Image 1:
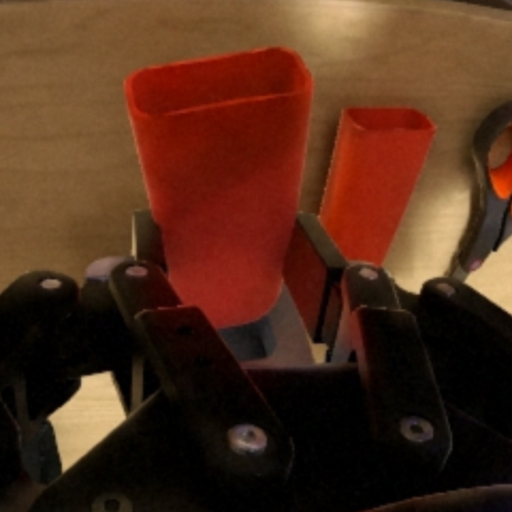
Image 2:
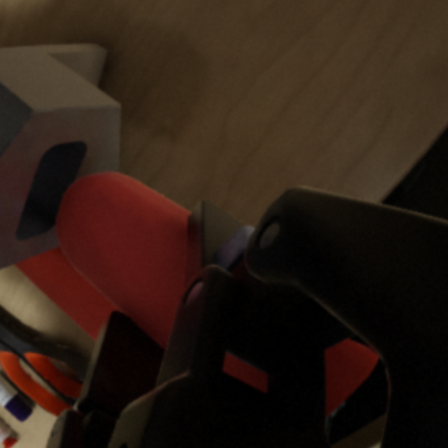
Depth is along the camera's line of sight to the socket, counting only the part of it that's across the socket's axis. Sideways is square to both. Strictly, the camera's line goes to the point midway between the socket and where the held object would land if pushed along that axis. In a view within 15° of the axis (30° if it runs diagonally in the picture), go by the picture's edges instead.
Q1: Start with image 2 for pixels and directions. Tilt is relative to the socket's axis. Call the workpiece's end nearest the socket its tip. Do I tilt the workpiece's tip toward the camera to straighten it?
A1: Yes.
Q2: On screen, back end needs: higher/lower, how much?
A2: Lower, 5°
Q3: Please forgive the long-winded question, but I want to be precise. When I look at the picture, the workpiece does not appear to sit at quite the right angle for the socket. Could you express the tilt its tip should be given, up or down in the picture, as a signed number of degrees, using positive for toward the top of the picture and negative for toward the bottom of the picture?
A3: +5°
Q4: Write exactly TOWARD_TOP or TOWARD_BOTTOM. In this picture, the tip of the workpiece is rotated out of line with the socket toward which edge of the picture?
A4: TOWARD_BOTTOM
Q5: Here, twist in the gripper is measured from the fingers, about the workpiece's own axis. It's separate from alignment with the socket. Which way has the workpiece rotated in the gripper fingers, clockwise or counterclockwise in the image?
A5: Counterclockwise
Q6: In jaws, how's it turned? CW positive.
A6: -7°
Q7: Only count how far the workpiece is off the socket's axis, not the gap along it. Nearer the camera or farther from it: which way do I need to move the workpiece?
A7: Nearer the camera.
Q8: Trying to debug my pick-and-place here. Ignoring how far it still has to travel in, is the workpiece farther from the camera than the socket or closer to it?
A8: Farther
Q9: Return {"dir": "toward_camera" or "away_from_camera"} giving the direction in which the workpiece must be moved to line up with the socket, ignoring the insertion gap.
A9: {"dir": "toward_camera"}
